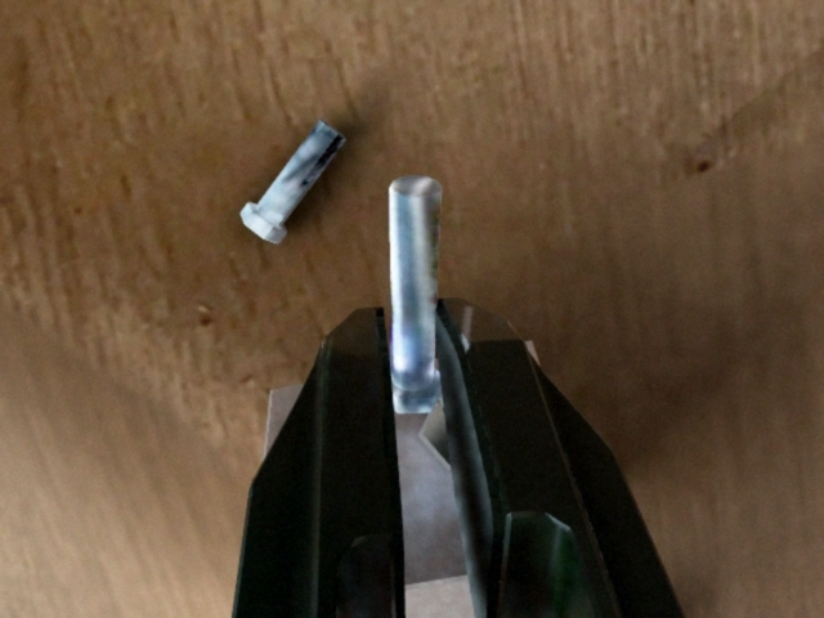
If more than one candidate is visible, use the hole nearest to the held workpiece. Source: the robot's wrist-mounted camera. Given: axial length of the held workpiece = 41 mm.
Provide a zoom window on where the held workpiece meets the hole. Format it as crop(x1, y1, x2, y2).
crop(170, 178, 610, 618)
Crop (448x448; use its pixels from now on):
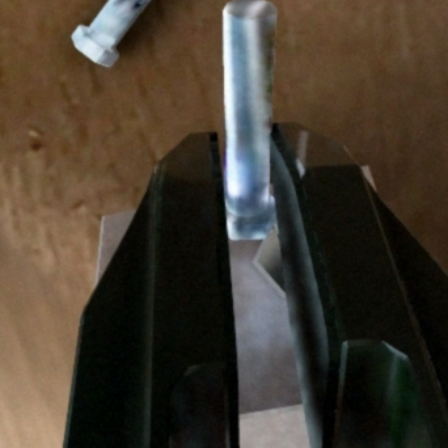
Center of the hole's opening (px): (301, 253)
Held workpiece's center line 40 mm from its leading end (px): (251, 11)
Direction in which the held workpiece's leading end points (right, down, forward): [-0.02, 0.82, 0.57]
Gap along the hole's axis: 12 mm
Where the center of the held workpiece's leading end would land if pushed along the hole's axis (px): (258, 260)

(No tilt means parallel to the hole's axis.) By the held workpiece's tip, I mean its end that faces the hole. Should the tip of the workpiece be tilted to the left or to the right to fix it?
The tip should be tilted to the right.

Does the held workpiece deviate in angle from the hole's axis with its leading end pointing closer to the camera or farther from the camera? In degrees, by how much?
Closer, 7 deg
